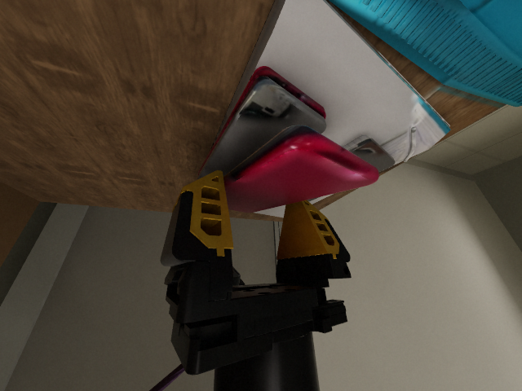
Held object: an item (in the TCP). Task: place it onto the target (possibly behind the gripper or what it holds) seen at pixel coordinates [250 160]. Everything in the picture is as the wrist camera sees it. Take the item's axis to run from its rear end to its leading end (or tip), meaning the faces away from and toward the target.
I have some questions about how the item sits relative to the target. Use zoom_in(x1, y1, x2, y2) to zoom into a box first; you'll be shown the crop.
zoom_in(90, 0, 400, 310)
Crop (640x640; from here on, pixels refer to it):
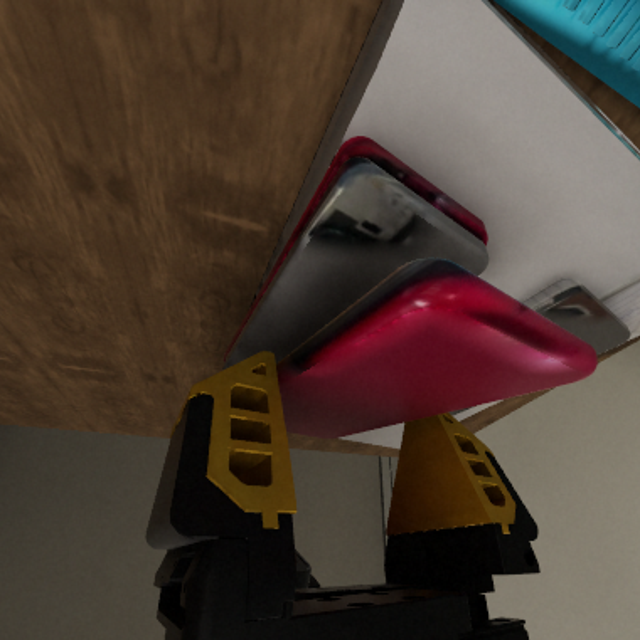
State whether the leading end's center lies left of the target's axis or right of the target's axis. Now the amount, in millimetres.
Right, 9.5 mm
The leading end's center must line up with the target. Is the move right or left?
Left
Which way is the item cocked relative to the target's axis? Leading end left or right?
Right
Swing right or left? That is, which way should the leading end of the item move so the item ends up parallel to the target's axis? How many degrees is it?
Left, 4.9°
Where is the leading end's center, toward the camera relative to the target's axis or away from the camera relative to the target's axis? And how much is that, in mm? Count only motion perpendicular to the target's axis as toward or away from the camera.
Toward, 12.2 mm
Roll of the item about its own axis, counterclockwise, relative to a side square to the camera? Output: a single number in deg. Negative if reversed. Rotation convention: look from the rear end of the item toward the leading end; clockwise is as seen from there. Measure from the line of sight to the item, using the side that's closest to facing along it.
-31.9
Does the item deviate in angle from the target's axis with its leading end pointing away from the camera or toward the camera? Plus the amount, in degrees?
Toward, 9.8°
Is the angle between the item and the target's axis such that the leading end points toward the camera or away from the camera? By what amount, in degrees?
Toward, 9.8°
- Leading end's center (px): x=353, y=385
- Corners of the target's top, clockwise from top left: x=352, y=164, x=497, y=263, x=322, y=400, x=221, y=374
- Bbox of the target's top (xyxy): [221, 164, 497, 400]
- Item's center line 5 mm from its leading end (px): x=352, y=396
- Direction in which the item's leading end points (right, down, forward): [0.07, -0.96, 0.28]
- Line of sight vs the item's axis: 70.7°
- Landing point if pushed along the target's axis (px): x=351, y=313
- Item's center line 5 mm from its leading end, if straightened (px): x=353, y=396
